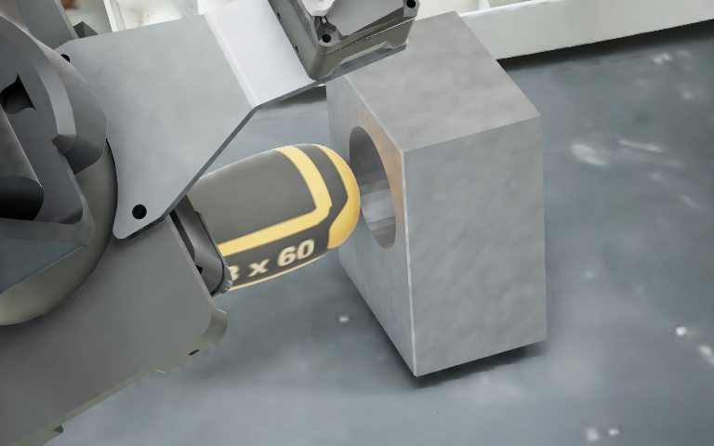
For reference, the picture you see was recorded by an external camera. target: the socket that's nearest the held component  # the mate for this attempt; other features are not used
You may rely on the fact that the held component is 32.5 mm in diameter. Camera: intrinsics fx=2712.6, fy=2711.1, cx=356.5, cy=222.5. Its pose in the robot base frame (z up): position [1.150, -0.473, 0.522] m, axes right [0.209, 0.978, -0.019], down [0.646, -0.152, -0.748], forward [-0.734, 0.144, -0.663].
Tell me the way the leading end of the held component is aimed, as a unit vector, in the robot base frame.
[-0.35, 0.93, -0.07]
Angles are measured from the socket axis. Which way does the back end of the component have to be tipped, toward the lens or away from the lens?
Away from the lens
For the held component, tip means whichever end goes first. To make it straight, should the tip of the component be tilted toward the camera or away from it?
The tip should be tilted 11° toward the camera.
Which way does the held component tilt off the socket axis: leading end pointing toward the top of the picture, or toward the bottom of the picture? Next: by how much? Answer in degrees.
up, 5°
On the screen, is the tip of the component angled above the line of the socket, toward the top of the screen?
Yes
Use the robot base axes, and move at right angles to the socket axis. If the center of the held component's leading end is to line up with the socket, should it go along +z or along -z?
+z
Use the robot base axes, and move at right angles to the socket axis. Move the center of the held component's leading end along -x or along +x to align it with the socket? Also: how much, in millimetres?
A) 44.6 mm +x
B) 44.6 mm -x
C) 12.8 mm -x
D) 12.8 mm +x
D
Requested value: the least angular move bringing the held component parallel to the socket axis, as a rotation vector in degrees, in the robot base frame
[4, 1, -11]
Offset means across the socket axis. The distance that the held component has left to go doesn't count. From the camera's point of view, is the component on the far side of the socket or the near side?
The far side
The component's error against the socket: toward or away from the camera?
Away
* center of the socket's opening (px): (372, 187)
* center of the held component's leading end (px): (348, 183)
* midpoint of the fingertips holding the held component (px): (140, 269)
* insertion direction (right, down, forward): [0.93, -0.25, 0.26]
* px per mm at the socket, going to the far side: 1.0
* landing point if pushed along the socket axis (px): (355, 182)
